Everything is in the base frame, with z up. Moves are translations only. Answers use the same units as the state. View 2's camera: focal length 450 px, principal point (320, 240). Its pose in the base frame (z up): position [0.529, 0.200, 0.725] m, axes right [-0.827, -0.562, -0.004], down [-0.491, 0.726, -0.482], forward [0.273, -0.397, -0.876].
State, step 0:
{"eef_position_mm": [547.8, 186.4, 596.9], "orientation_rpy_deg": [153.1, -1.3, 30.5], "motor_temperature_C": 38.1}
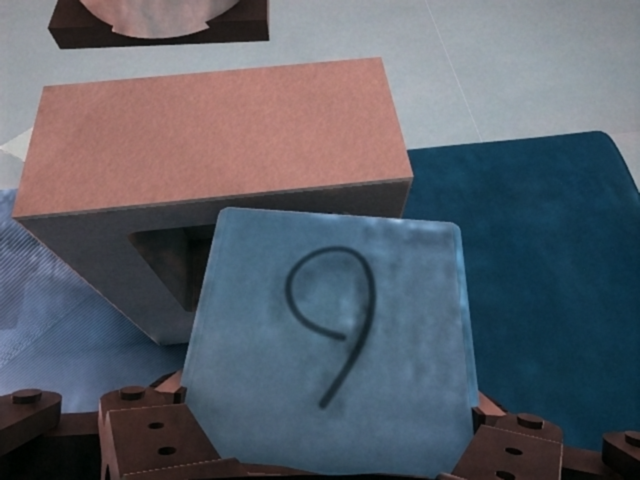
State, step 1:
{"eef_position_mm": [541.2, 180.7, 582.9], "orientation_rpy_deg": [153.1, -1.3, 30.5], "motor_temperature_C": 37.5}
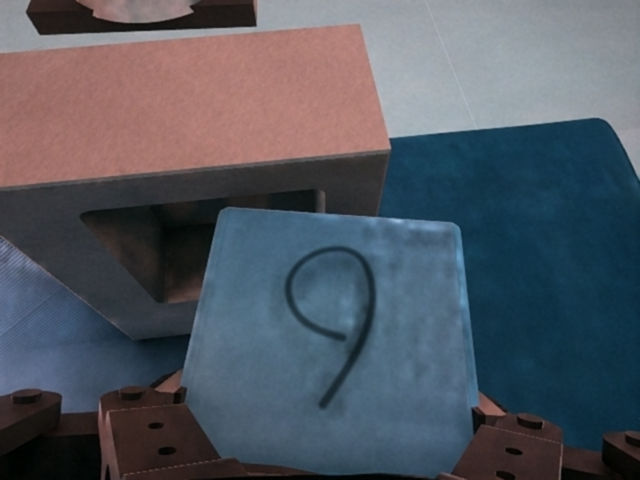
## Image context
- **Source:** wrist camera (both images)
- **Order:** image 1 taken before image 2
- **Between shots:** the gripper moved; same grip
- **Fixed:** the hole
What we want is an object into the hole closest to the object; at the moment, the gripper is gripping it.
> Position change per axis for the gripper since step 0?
[-6.6, -5.7, -14.0]
